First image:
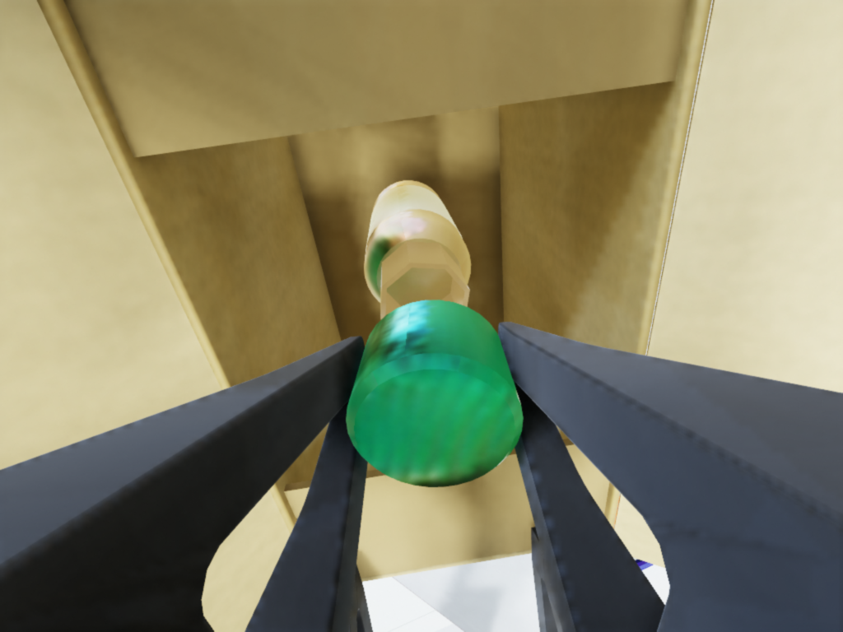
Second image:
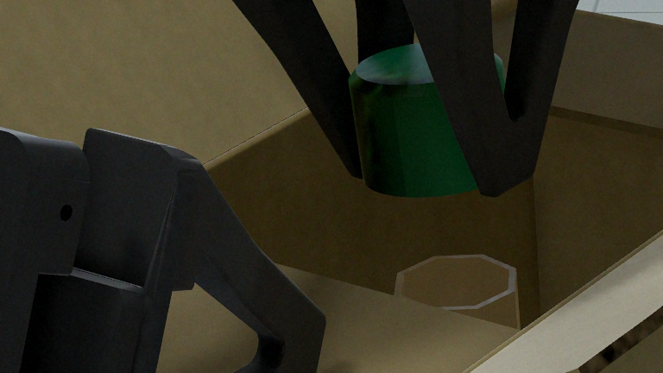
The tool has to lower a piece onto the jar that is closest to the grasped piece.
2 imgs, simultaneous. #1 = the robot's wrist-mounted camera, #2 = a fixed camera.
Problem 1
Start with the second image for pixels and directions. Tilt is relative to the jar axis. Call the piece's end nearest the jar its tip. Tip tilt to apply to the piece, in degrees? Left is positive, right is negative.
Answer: +3.1°
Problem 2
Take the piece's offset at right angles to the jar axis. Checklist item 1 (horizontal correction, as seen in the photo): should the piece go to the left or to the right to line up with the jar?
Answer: Right
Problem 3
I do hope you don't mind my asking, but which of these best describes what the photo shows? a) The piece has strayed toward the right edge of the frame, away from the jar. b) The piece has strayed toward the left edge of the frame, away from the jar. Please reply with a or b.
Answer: b
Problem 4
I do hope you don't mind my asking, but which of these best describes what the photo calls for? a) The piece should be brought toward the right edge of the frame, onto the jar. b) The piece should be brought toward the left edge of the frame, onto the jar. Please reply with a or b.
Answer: a
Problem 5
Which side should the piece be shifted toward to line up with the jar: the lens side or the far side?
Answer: the far side
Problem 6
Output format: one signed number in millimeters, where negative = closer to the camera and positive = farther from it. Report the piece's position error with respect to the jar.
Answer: -1.0
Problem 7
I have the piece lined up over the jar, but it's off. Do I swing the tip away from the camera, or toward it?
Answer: Away from the camera.
